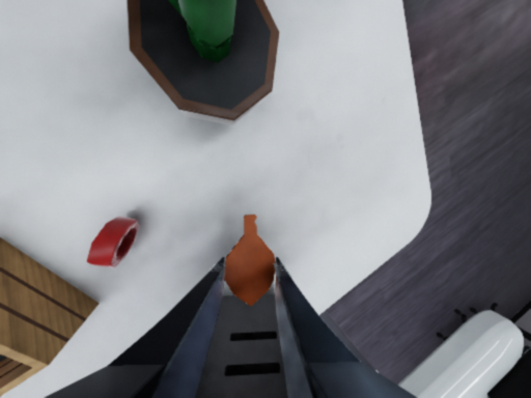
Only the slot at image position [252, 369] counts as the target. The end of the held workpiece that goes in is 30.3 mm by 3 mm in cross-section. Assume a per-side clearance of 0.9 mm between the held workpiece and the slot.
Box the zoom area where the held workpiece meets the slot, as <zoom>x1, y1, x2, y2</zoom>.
<zoom>130, 148, 380, 398</zoom>
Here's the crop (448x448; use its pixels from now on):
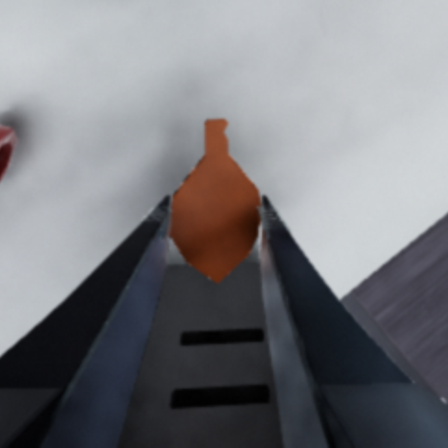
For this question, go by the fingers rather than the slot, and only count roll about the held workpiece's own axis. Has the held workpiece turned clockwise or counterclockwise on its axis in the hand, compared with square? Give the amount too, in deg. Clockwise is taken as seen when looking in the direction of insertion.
Counterclockwise, 7 degrees
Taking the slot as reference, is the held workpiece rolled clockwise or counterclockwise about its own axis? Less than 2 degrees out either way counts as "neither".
Counterclockwise
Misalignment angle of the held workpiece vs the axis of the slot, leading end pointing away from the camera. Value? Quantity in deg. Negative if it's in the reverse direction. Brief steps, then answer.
Leading end at (217, 281)
50 mm back along its center line: (216, 140)
If it were straight, that would be at (211, 153)
The difference has a component of 16.9 px away from the camera
At about 1.39 px/mm, that's 16.9 / 1.39 = 12.2 mm
Its tail end leans asin(12.2 / 50) = 14° that way, so its leading end points towards the camera
Final answer: -14
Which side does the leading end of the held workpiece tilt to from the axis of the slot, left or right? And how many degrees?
Left, 2 degrees
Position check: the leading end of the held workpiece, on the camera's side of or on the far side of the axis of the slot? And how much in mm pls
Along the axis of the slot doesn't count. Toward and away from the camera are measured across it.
Far side, 16.5 mm
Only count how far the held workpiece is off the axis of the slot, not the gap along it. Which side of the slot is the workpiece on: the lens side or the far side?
the far side
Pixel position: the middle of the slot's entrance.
(220, 396)
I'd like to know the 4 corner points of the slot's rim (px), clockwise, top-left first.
(172, 389), (268, 383), (270, 403), (169, 409)
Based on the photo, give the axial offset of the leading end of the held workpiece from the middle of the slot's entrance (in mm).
28.3 mm
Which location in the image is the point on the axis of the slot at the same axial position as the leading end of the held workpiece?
(217, 332)
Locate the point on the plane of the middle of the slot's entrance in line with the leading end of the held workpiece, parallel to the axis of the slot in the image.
(219, 338)
